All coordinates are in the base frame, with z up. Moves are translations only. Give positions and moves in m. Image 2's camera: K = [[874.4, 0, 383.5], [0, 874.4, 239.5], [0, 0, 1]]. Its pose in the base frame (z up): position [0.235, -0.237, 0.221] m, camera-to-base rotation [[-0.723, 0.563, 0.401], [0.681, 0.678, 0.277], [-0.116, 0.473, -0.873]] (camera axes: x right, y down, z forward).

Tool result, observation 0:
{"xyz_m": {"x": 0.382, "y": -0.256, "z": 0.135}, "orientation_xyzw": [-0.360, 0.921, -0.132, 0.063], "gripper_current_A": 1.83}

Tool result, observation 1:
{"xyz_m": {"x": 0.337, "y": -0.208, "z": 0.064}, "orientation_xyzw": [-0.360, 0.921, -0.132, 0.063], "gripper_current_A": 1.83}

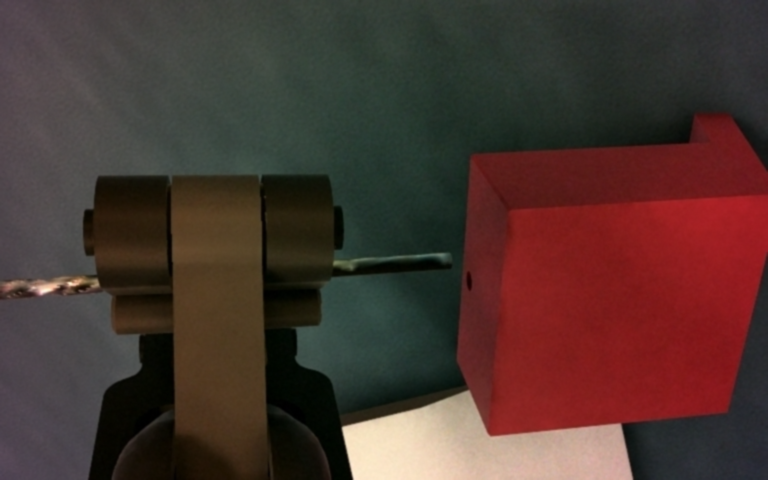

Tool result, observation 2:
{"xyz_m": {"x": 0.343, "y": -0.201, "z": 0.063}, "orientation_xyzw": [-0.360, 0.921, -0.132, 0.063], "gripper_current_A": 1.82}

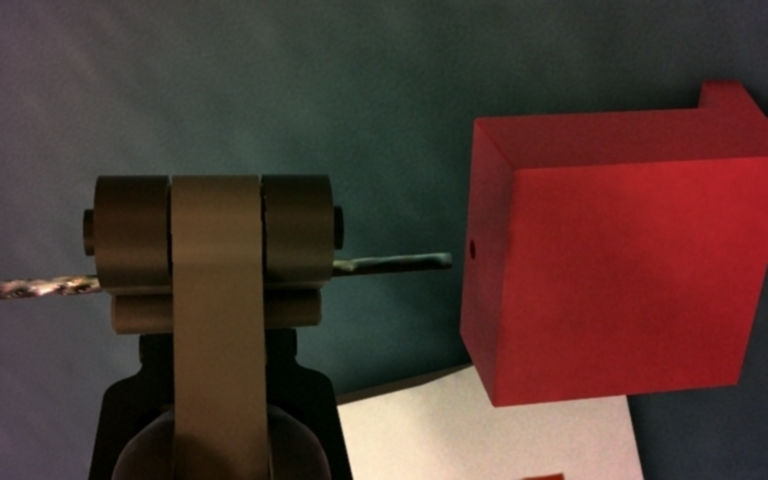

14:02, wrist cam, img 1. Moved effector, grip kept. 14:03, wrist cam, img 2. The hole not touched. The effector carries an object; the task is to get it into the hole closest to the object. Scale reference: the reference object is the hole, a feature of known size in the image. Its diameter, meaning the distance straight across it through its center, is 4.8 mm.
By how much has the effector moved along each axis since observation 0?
{"x": -0.039, "y": 0.055, "z": -0.072}
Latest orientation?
[-0.360, 0.921, -0.132, 0.063]
